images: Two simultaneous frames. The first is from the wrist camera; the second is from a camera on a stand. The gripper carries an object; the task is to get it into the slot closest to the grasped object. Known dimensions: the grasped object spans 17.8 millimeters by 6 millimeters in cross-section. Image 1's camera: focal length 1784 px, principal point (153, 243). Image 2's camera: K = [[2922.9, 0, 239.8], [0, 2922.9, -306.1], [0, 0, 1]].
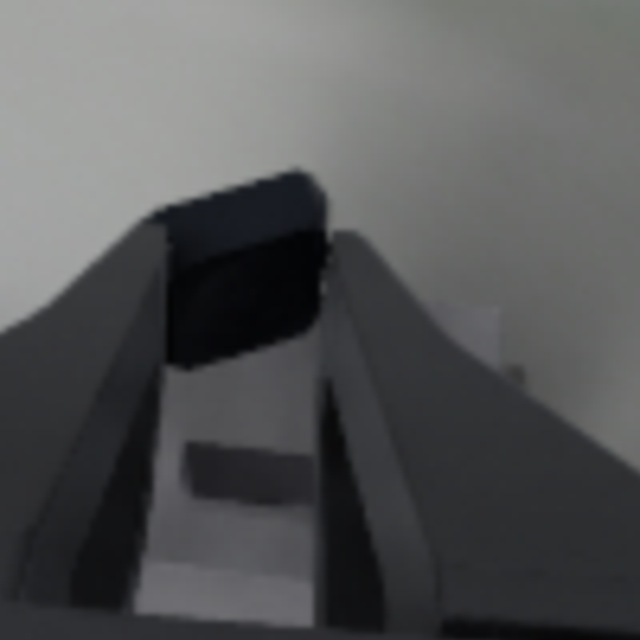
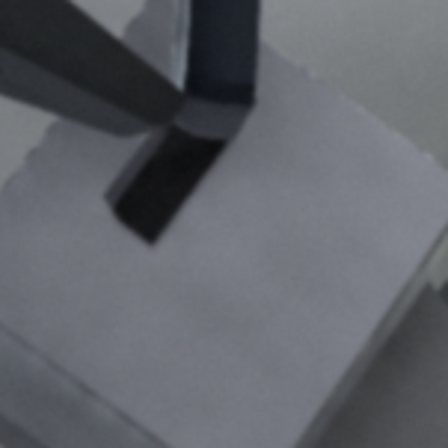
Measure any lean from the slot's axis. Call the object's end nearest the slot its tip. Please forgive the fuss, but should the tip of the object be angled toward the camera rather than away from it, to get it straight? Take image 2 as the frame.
Yes
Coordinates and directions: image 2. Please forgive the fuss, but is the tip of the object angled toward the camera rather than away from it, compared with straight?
No
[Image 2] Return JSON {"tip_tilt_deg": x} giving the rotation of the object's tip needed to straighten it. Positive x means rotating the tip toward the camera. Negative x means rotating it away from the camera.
{"tip_tilt_deg": 6}
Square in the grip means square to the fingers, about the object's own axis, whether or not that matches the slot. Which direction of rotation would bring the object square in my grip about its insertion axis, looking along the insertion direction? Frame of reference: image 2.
Clockwise
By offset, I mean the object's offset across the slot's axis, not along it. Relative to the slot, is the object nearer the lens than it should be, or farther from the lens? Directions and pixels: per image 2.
Farther
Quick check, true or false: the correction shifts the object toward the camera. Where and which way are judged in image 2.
True
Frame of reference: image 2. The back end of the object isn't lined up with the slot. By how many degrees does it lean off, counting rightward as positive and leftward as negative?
+3°
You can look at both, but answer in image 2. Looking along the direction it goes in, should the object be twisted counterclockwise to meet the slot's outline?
No.
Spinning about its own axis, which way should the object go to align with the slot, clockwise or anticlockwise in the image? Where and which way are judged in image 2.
It should go clockwise.
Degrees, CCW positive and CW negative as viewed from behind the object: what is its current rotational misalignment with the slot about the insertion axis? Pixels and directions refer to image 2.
32°
